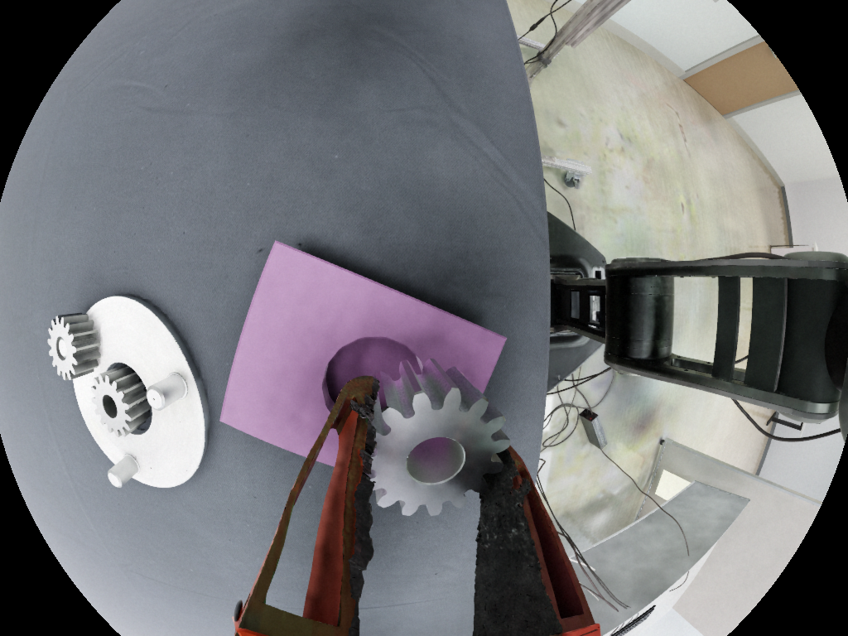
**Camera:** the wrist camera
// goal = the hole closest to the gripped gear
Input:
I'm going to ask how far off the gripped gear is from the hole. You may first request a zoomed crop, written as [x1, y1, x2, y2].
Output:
[270, 280, 540, 550]
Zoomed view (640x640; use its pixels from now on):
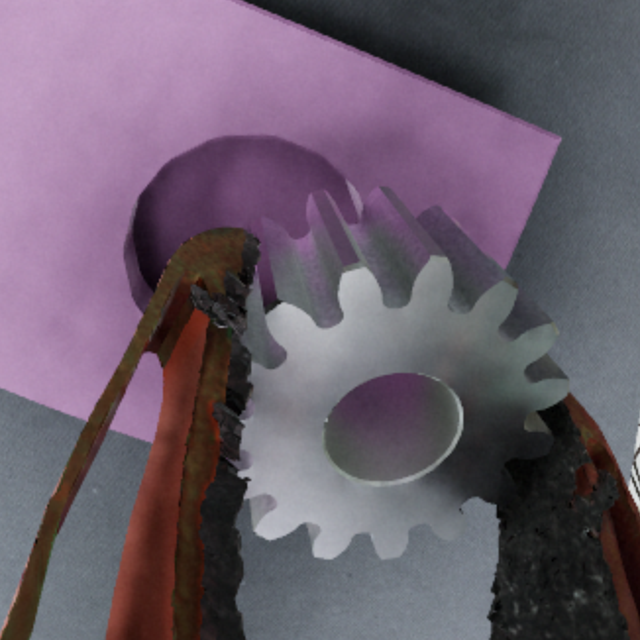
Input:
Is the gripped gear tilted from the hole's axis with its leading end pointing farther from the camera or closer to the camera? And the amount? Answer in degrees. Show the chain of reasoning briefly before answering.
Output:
If it were straight, the gripped gear would be seen about 26° from end-on
It's seen about 30° from end-on
Its rear end leans 30 - 26 = 4° farther from the camera, so its leading end points closer to the camera
Answer: 4 deg closer
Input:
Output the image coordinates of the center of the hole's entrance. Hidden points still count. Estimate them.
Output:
(249, 259)
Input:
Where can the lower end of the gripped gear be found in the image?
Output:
(351, 328)
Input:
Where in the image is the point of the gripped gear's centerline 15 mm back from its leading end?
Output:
(374, 385)
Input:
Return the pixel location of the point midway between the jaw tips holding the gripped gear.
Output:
(383, 345)
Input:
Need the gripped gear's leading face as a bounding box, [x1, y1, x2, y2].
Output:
[197, 185, 493, 447]
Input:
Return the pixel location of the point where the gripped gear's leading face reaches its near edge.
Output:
(313, 190)
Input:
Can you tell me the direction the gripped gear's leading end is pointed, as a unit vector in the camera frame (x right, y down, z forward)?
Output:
[-0.20, -0.16, 0.97]
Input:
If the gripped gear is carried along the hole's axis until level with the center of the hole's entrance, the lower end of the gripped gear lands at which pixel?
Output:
(316, 251)
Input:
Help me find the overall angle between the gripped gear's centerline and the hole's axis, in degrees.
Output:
5
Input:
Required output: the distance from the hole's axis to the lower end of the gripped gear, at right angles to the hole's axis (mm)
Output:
12.4
